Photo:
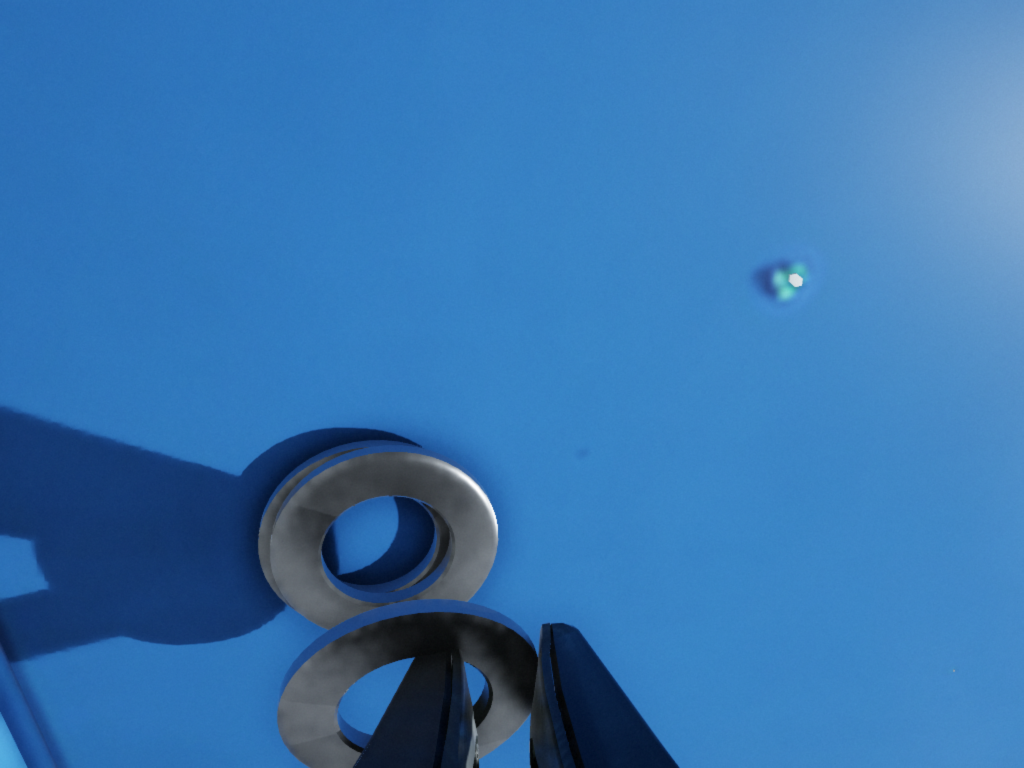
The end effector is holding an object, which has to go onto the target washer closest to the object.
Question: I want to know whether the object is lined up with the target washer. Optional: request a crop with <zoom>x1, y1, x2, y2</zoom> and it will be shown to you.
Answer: <zoom>130, 178, 720, 768</zoom>
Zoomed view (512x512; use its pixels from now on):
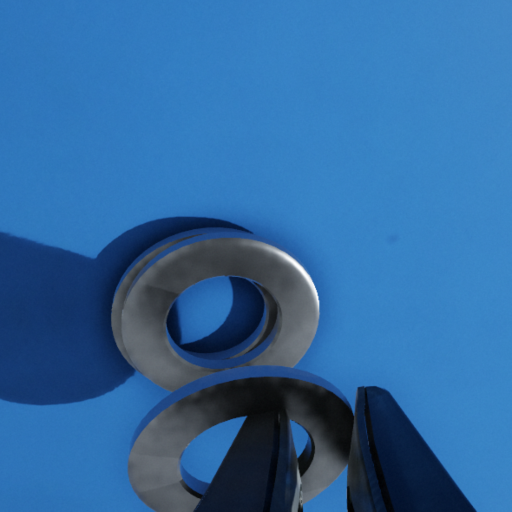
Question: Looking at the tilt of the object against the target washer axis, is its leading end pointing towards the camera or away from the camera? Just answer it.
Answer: Towards
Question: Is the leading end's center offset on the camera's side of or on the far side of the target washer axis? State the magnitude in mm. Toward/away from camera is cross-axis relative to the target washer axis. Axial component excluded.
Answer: Far side, 5.9 mm
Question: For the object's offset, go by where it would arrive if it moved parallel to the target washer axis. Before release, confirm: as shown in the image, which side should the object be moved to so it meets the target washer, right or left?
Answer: Left
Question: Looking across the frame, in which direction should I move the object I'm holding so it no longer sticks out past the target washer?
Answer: To the left.
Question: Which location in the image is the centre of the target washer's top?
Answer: [223, 325]
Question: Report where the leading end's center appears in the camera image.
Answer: [244, 443]
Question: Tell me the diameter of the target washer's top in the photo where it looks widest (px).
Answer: 200 px
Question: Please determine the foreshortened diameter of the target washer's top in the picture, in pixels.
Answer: 159 px
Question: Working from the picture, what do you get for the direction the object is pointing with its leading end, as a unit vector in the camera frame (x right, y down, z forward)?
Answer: [-0.22, -0.54, 0.81]
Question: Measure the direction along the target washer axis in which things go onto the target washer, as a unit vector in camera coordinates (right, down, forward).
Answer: [-0.21, -0.43, 0.88]
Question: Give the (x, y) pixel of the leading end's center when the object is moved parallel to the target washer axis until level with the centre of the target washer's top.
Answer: [232, 355]
